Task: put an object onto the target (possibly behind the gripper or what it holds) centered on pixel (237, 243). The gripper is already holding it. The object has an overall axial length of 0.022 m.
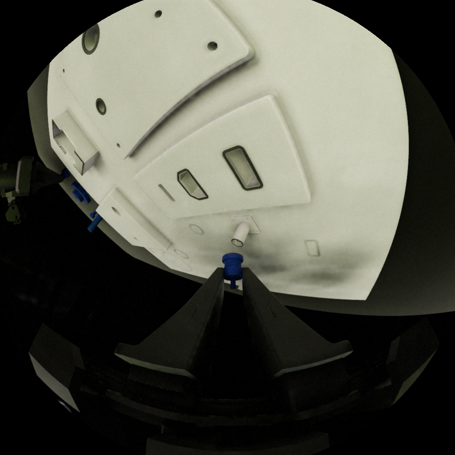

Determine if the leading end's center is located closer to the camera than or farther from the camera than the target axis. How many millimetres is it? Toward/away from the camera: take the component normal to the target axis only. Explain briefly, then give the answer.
Leading end at [232, 257], target at [237, 243]
Gap along the axis ≈ 6.8 mm
Pushed straight on, it lands at [236, 249]
Its miss has a component of 5.7 px farther from the camera
Scale that way ≈ 0.67 px/mm
Offset = 5.7 / 0.67 = 8.5 mm
So: farther, 8.5 mm

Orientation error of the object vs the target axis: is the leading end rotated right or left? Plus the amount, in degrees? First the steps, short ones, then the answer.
Leading end at [232, 257]
20 mm back along its center line: [233, 285]
If it were straight, that would be at [220, 283]
The difference has a component of 12.0 px right
At about 1.58 px/mm, that's 12.0 / 1.58 = 7.6 mm
Its rear end leans asin(7.6 / 20) = 22° that way, so its leading end points left
So: left, 22 degrees

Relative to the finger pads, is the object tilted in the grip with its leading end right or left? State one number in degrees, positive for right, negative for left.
0

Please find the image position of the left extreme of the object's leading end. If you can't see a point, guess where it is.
[222, 256]

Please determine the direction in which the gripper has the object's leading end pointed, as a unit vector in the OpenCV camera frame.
[0.00, -0.81, 0.59]
